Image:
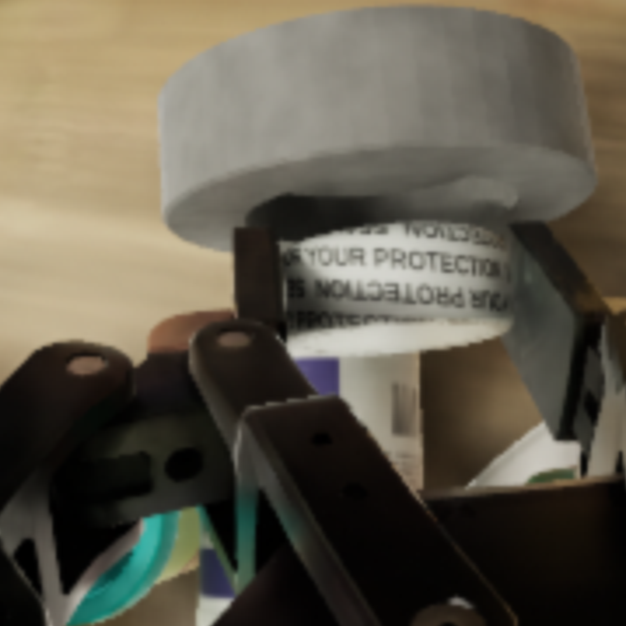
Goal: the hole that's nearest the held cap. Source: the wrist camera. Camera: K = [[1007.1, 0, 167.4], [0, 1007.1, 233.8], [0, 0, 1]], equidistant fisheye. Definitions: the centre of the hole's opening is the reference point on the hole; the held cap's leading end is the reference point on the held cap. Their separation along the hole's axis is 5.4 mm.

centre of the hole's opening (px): x=381, y=213
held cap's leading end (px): x=389, y=250
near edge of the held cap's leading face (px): x=387, y=221
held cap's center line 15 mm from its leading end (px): x=396, y=338
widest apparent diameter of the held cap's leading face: 229 px
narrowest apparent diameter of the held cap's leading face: 52 px
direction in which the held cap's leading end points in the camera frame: [-0.03, -0.97, 0.25]
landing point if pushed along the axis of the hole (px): x=386, y=219

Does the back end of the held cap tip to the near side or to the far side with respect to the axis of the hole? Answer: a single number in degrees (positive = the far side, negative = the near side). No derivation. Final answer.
-1

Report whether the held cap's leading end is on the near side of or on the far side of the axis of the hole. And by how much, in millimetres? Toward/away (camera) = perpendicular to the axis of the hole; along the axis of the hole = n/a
Hard to tell from this view: probably between 1.0 mm to the near side and 10.0 mm to the far side. I'd look again from closer, or from another side.
